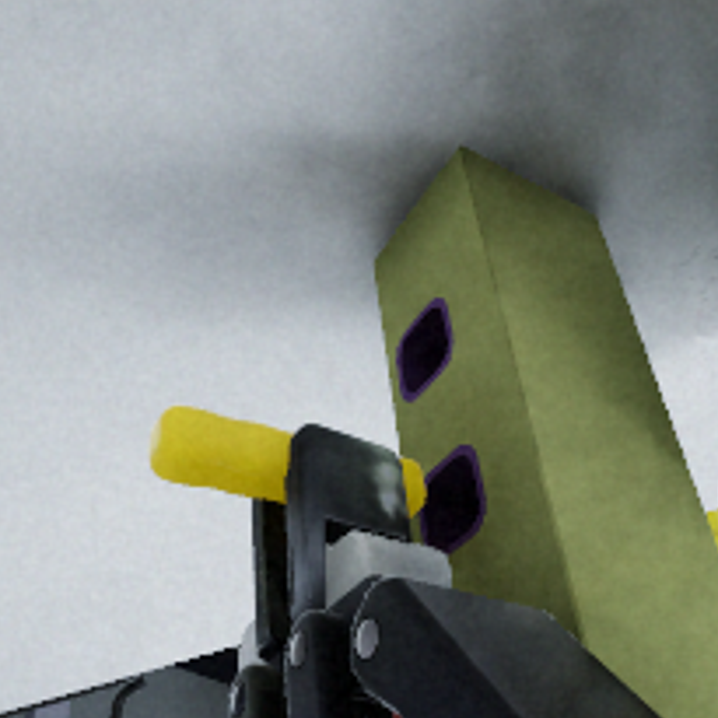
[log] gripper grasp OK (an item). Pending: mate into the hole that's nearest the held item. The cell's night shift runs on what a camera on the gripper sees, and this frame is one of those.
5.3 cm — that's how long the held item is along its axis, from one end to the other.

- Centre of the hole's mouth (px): (449, 503)
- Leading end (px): (414, 495)
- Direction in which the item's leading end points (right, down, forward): [0.85, 0.19, 0.50]
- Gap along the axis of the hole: 0.69 cm
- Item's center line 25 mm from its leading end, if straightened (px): (302, 468)
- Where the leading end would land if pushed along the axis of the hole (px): (441, 502)

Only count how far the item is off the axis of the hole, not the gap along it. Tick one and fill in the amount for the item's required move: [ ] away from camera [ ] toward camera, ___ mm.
Toward camera, 2.8 mm

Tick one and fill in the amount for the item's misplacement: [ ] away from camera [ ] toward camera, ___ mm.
Away from camera, 2.8 mm

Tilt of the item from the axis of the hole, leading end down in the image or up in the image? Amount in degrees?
Up, 1°
